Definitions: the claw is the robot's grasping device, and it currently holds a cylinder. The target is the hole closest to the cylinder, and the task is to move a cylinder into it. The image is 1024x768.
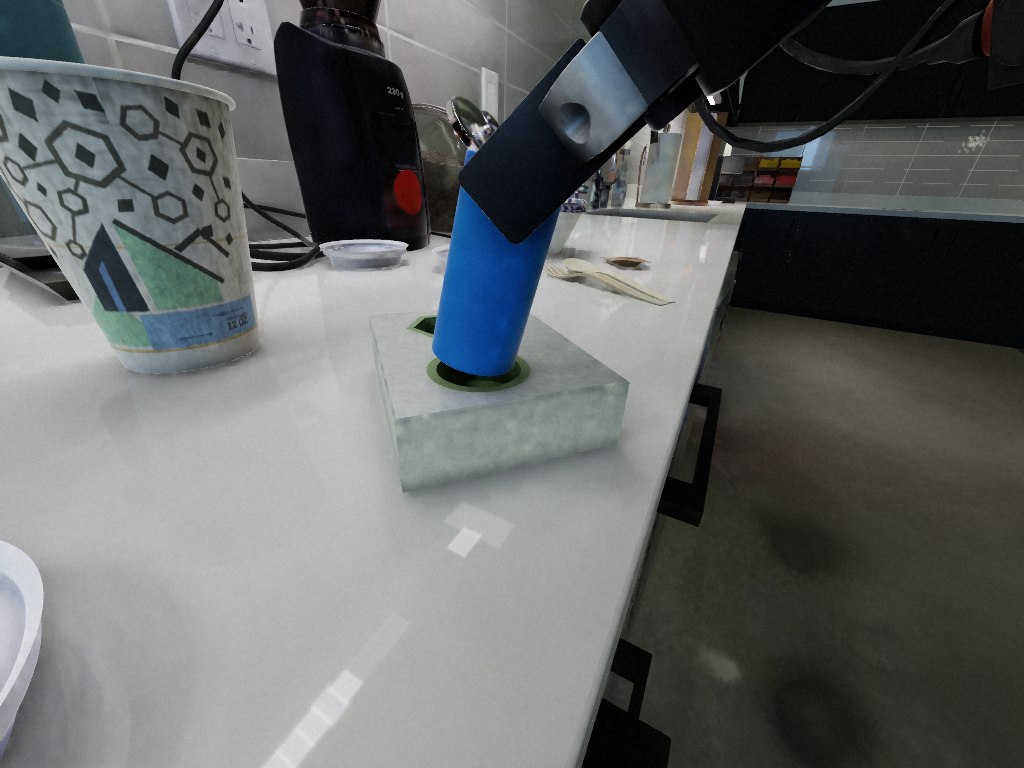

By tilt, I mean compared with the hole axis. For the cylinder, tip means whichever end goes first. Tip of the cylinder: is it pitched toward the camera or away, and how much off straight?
Away, 4°
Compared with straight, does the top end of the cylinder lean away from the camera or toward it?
toward
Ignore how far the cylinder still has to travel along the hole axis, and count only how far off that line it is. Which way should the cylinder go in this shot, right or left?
It should go right.
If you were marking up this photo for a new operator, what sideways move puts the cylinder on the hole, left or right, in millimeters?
Right, 1.9 mm
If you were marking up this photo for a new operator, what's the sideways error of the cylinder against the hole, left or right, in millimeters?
Left, 1.9 mm
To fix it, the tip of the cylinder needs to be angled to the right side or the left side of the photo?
It needs to be angled to the right side.
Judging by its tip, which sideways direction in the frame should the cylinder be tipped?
Right
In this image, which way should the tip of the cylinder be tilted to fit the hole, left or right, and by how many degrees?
Right, 13 degrees
